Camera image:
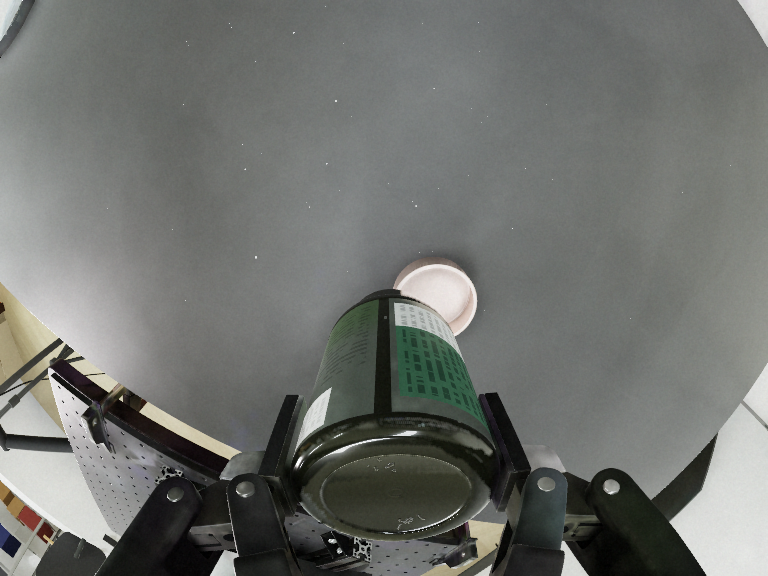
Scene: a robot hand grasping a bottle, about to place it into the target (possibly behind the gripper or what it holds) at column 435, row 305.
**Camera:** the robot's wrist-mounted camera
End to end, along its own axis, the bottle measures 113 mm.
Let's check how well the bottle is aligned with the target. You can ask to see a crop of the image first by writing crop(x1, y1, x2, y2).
crop(170, 210, 530, 570)
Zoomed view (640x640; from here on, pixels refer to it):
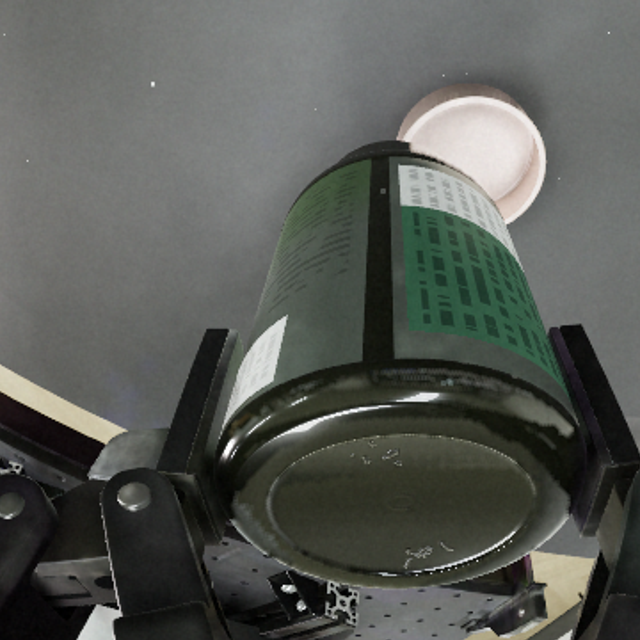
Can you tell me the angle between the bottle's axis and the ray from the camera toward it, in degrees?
27
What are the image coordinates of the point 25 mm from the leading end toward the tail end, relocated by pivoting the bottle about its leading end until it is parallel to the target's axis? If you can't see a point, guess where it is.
[393, 251]
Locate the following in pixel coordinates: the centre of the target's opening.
[471, 169]
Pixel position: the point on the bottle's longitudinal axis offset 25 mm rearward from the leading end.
[393, 249]
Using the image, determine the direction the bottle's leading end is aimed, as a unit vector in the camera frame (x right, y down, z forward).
[0.00, -0.35, 0.94]
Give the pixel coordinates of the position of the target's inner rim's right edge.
[540, 158]
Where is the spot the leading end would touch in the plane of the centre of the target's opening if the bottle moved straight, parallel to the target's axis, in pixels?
[392, 183]
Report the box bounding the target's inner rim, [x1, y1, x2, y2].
[401, 103, 539, 230]
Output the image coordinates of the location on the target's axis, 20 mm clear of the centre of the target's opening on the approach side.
[479, 196]
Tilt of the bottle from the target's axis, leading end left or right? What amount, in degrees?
1 deg left
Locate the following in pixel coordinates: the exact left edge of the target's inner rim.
[402, 180]
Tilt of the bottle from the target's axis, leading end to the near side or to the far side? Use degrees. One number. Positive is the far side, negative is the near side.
+2
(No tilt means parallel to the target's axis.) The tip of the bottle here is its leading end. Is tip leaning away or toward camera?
away
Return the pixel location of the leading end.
[392, 209]
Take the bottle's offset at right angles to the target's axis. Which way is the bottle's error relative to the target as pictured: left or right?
Left
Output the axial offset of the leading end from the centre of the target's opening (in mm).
19
